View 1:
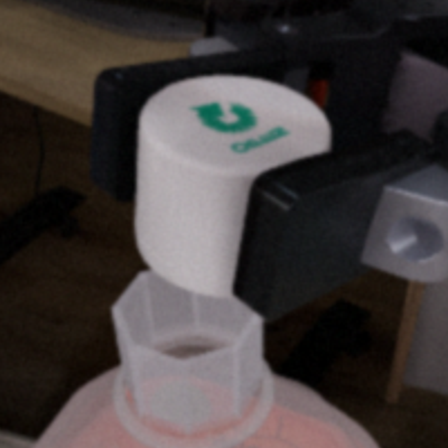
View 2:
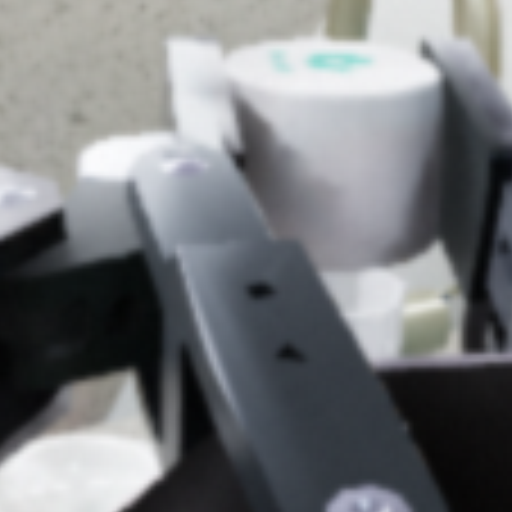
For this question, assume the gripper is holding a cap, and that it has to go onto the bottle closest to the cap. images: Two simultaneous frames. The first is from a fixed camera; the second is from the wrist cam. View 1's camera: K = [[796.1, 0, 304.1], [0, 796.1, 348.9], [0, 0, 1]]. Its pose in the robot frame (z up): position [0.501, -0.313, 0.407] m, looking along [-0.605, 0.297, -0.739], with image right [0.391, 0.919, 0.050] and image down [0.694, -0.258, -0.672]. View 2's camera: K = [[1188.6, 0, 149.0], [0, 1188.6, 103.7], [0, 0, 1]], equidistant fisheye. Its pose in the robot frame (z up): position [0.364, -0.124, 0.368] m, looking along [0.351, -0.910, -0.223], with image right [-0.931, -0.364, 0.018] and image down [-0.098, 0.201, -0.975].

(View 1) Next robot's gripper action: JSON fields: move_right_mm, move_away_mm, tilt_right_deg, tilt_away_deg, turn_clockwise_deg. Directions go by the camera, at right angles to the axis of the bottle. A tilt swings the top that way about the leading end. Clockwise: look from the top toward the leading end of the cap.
{"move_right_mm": -8.3, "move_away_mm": -4.6, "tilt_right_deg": -3, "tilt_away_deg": -2, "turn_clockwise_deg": 0}
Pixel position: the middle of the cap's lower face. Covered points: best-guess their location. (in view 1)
x=230, y=237
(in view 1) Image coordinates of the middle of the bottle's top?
x=187, y=308
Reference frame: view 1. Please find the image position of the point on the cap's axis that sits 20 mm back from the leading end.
x=235, y=136
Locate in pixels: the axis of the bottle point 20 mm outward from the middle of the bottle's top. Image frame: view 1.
x=180, y=222
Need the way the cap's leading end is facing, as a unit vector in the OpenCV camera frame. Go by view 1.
[-0.11, 0.70, 0.71]
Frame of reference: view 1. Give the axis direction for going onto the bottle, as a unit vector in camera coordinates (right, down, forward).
[-0.05, 0.67, 0.74]
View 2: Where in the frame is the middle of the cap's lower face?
x=323, y=225
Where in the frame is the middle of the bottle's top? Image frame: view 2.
x=319, y=285
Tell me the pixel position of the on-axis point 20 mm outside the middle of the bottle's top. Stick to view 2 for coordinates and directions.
x=327, y=157
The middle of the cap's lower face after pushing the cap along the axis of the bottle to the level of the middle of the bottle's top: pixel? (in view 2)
x=317, y=309
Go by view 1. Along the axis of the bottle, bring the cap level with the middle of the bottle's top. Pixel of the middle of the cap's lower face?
x=232, y=289
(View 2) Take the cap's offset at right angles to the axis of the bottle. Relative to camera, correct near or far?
Far
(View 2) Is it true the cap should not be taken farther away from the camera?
No
